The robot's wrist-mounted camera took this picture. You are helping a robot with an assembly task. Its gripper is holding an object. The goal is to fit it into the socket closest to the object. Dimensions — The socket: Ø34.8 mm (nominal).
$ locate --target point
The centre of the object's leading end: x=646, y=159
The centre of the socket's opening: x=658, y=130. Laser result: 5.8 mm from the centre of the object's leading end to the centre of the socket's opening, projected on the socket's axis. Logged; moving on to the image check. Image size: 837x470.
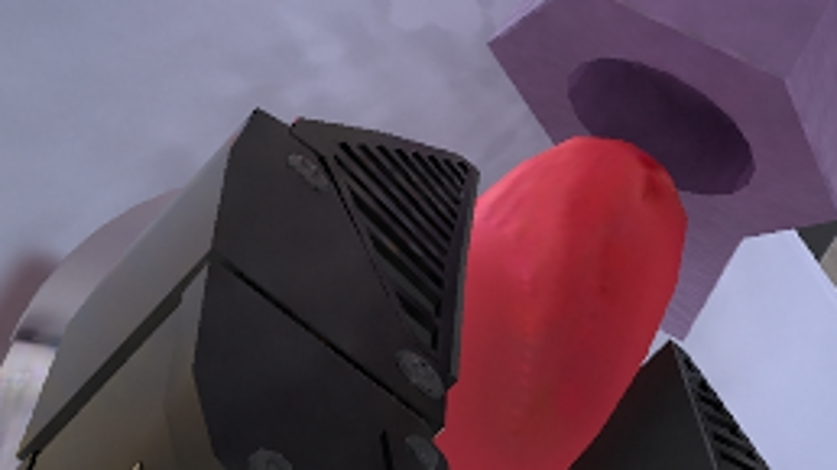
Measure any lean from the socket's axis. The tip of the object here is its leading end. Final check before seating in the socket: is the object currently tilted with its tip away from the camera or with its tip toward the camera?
It is tilted with its tip 12.7° toward the camera.
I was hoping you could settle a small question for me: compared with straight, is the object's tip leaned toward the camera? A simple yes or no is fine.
Yes
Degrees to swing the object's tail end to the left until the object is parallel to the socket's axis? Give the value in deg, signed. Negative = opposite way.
-6.0
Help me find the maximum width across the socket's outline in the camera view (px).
208 px
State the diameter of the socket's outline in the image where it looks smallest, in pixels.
101 px
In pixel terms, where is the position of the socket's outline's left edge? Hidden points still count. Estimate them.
x=568, y=77
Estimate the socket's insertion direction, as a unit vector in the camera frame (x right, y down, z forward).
[0.47, -0.77, 0.43]
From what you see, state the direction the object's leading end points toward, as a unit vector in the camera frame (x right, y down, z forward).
[0.59, -0.78, 0.22]
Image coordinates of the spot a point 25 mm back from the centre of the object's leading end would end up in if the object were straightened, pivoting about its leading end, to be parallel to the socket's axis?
x=571, y=284
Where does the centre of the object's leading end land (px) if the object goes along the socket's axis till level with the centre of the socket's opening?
x=662, y=132
